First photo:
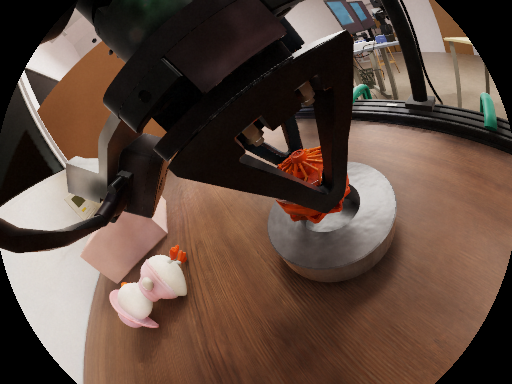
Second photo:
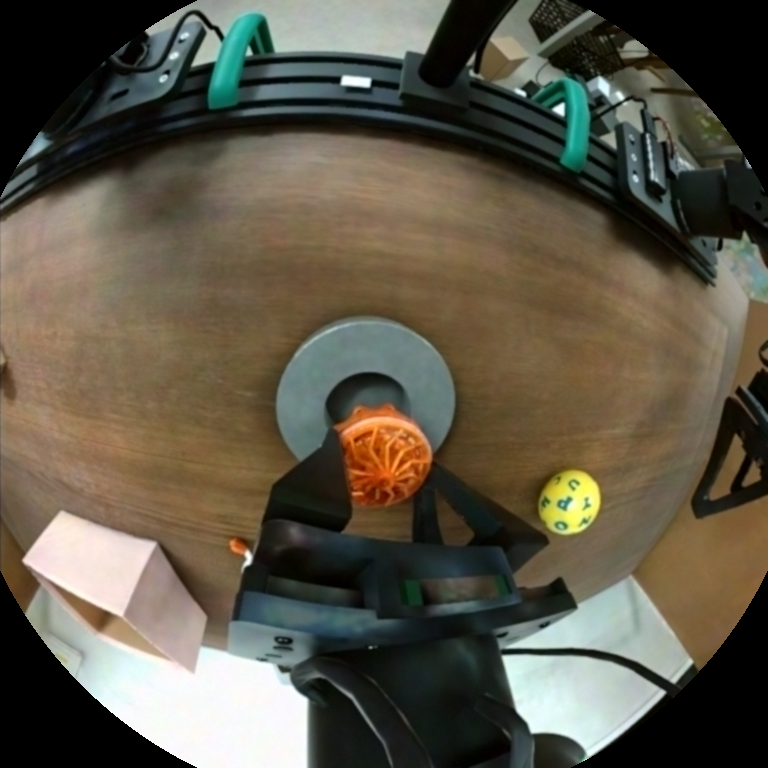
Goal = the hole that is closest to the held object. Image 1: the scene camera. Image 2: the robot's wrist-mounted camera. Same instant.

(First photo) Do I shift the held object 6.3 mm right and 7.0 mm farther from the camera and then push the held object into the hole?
Yes. It's already straight, so go ahead.
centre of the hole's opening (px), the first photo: (327, 203)
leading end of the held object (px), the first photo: (315, 196)
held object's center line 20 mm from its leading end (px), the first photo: (306, 174)
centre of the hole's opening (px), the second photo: (368, 414)
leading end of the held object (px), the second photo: (374, 443)
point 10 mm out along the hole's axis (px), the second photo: (369, 421)
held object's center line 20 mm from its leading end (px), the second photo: (379, 463)
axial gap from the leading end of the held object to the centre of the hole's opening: 19.3 mm
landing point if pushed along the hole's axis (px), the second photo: (371, 427)
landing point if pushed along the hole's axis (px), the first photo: (322, 213)
